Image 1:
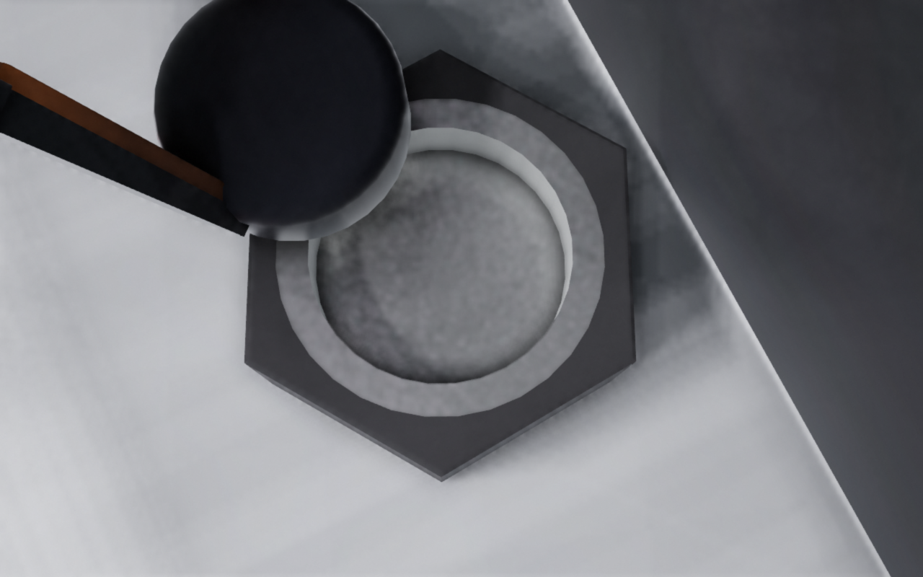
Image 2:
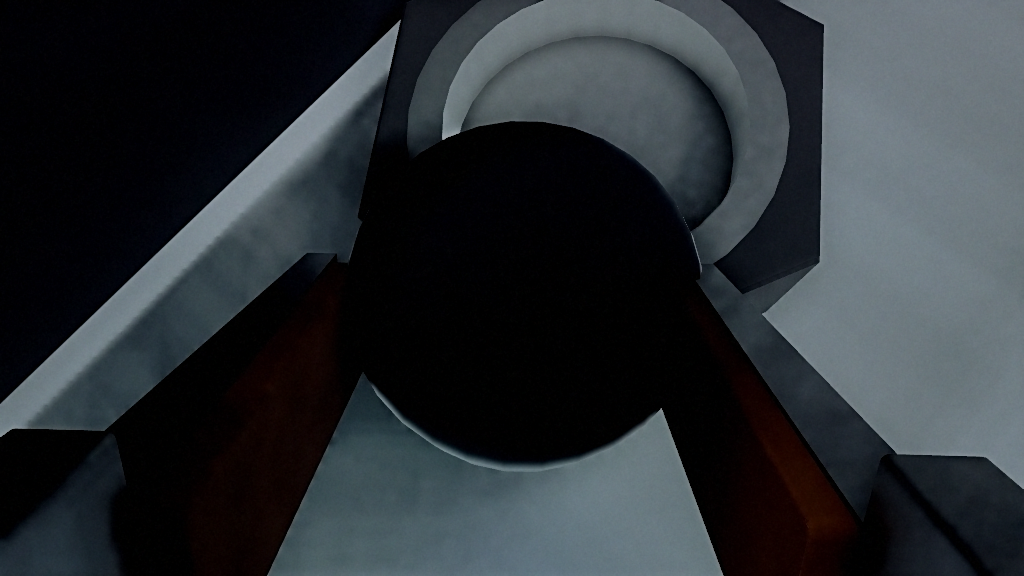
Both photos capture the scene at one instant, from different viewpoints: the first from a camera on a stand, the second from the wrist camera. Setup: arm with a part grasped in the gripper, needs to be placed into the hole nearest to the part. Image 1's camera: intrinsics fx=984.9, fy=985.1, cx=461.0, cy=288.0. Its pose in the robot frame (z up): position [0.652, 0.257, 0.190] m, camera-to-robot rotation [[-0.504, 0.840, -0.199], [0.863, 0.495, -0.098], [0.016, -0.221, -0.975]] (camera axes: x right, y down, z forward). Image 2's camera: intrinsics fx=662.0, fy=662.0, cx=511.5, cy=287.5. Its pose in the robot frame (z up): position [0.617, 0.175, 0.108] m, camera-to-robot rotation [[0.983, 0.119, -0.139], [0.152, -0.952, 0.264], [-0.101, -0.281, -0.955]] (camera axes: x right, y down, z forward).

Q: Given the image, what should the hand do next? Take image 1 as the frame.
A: Swing the part's rear end 3° right and 5° away from the camera, pivoting on its leading end. Move the part 21.1 mm right and 28.9 mm toward the camera. Then push it straight in.
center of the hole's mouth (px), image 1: (440, 251)
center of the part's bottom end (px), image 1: (295, 127)
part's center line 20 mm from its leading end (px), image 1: (274, 94)
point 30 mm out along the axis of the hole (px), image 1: (439, 203)
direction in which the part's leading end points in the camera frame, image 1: [0.01, 0.12, 0.99]
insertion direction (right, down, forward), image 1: [-0.02, 0.22, 0.98]
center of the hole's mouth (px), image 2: (592, 118)
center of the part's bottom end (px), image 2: (522, 315)
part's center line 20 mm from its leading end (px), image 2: (525, 271)
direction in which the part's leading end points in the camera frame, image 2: [0.00, 0.29, 0.96]
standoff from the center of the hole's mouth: 4.3 mm
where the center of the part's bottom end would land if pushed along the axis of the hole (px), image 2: (524, 322)
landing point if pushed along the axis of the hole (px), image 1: (298, 136)
